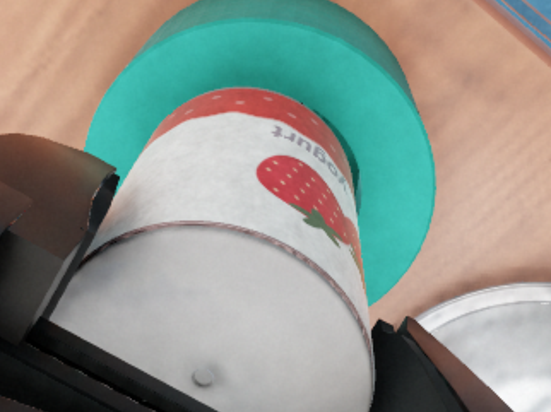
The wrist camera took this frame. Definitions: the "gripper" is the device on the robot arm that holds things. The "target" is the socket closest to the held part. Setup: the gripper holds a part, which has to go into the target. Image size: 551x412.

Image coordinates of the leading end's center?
(244, 185)

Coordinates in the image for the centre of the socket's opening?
(253, 191)

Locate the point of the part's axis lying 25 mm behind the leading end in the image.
(231, 245)

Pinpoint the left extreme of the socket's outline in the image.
(149, 171)

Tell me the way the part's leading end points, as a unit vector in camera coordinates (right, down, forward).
[0.14, -0.33, 0.93]

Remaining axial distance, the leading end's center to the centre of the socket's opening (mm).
7 mm

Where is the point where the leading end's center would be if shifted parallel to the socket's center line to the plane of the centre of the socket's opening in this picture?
(247, 170)

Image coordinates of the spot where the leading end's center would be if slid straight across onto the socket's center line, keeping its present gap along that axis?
(250, 207)

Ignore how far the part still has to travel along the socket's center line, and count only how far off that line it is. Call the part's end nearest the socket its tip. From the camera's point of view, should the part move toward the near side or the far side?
Toward the far side.

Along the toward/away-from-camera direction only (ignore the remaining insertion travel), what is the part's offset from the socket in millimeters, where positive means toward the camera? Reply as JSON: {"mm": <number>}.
{"mm": 5}

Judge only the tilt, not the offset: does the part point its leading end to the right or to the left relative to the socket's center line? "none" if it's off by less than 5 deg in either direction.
none
